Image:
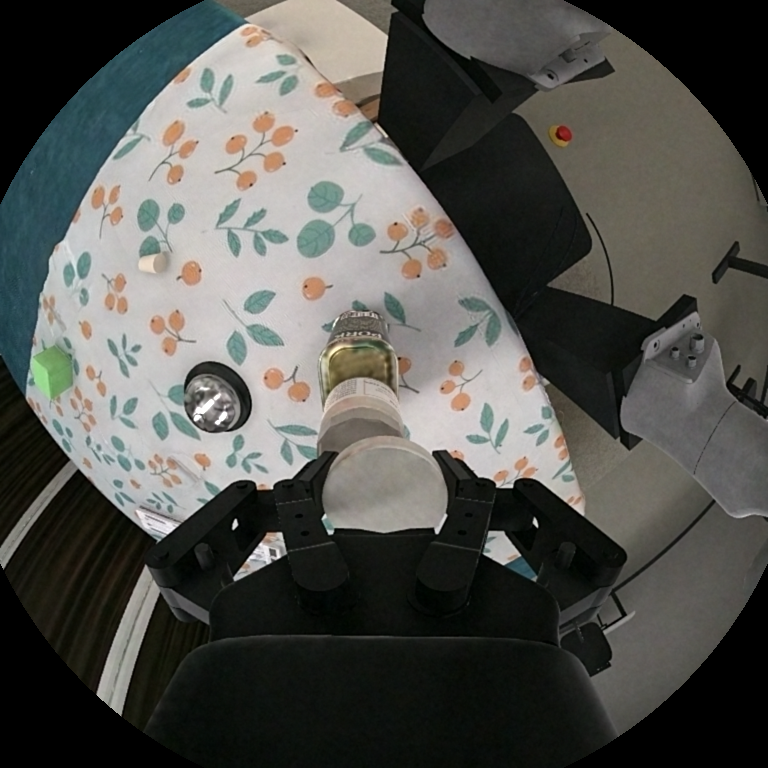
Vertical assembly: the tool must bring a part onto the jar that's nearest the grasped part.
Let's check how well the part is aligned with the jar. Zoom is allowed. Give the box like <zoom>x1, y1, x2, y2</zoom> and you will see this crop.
<zoom>250, 360, 490, 600</zoom>
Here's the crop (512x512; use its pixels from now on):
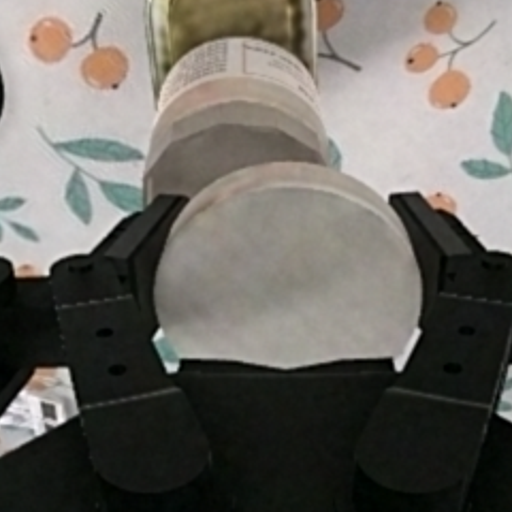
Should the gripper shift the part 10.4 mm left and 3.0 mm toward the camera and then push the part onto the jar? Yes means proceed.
No. Tilt the part's rear end 4.1° right and 15.3° away from the camera, pivoting on its leading end. Then make that move, and push it straight on.
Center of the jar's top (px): [239, 207]
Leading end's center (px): [288, 277]
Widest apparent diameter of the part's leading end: 249 px
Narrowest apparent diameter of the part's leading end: 211 px
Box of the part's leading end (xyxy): [164, 161, 413, 373]
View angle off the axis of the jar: 39.3°
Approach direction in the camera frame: [-0.06, -0.42, 0.90]
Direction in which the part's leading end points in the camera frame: [0.01, -0.17, 0.99]
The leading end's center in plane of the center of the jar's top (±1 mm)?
No
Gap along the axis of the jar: 21.7 mm
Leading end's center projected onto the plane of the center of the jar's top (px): [282, 215]
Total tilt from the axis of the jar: 15.8°
